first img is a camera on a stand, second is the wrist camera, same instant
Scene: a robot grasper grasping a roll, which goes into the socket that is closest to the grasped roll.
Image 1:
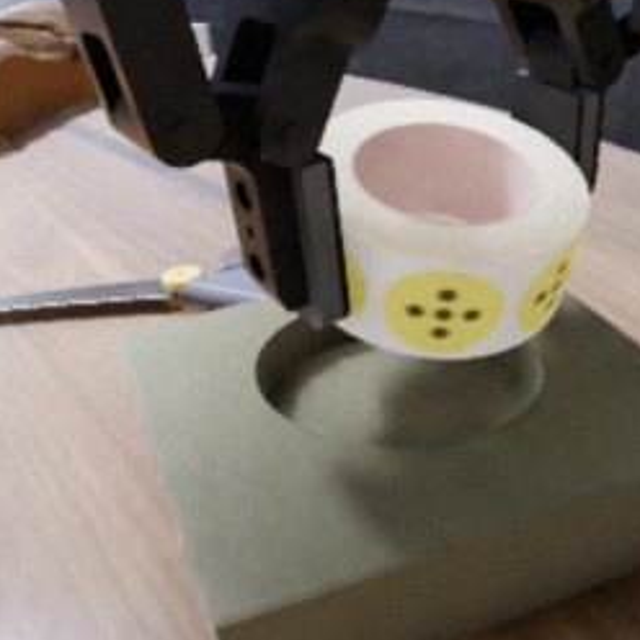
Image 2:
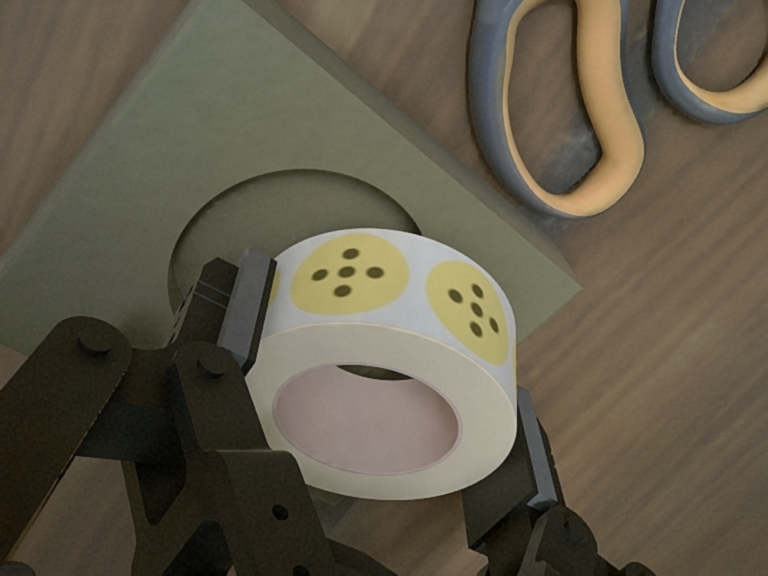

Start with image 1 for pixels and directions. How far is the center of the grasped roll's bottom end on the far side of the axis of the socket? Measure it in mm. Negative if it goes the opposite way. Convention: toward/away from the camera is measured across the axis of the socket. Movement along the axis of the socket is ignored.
+16
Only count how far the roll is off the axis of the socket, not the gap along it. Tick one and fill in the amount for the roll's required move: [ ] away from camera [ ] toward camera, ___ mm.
Toward camera, 16 mm
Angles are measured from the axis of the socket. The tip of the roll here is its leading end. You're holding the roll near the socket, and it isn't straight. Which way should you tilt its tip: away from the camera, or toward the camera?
toward
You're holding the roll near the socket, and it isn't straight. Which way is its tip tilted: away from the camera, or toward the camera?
away
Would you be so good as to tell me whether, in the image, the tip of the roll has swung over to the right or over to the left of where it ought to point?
It has swung 5° over to the left.
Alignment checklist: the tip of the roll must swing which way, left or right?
right
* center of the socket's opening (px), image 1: [398, 359]
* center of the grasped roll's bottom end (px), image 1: [431, 261]
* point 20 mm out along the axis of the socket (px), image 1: [399, 282]
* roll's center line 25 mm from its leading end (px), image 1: [444, 177]
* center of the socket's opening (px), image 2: [303, 289]
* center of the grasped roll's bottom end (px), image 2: [381, 328]
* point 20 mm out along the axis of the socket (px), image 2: [307, 336]
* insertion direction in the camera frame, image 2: [-0.14, -0.55, 0.82]
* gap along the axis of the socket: 18 mm
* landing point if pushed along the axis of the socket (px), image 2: [372, 287]
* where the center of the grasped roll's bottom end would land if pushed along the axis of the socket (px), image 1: [429, 326]
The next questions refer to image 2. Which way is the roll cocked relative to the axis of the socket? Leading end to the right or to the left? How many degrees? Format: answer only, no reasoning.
right, 16°
